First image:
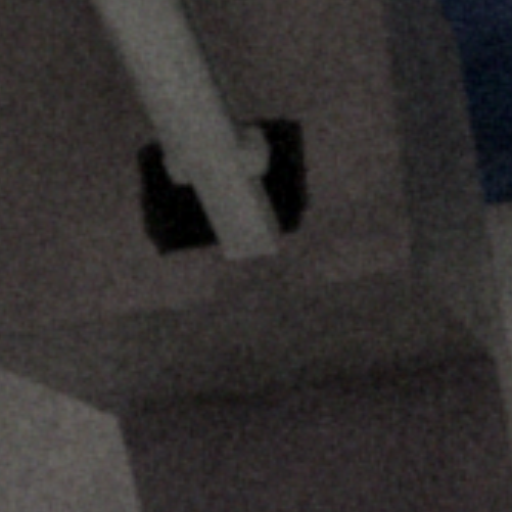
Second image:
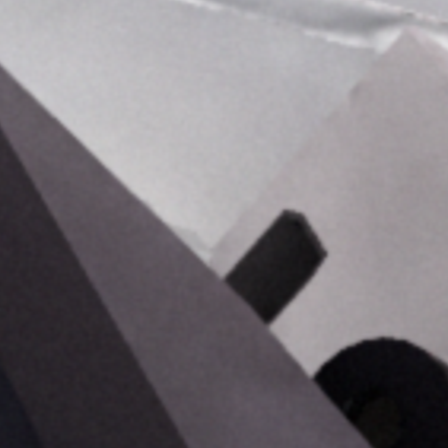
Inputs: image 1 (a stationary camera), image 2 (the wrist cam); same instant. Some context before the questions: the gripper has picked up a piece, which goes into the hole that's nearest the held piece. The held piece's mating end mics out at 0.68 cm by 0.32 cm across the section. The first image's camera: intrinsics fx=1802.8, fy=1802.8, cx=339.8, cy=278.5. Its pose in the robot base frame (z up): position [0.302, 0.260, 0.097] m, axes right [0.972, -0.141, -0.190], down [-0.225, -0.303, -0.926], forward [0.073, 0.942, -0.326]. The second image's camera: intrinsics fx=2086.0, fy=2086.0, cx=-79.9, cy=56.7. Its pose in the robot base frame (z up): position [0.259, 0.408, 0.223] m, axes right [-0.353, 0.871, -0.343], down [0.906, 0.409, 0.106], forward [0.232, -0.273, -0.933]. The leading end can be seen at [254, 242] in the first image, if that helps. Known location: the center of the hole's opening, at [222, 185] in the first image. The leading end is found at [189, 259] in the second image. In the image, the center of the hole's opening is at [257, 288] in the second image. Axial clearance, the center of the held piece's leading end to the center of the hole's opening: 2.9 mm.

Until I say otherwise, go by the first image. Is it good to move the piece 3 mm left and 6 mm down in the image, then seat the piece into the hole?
No. That move goes the wrong way. Tilt the piece's tail end 24° down in the image, pivoting on its leading end. Turn it 2° counterclockwise, as seen from its tail end. Move the piece 3 mm left and 6 mm up in the image. Then slide it straight in.
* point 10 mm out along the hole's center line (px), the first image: [179, 146]
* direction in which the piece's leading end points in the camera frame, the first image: [0.24, 0.60, 0.77]
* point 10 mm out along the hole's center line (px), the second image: [165, 230]
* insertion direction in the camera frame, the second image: [0.79, 0.49, 0.37]
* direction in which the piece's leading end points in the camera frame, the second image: [0.68, 0.26, 0.69]
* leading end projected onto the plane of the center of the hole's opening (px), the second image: [215, 275]
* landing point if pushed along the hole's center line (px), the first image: [265, 252]
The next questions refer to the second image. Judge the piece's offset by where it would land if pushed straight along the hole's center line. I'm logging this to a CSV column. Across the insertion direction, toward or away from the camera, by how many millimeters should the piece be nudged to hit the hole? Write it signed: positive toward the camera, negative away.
6
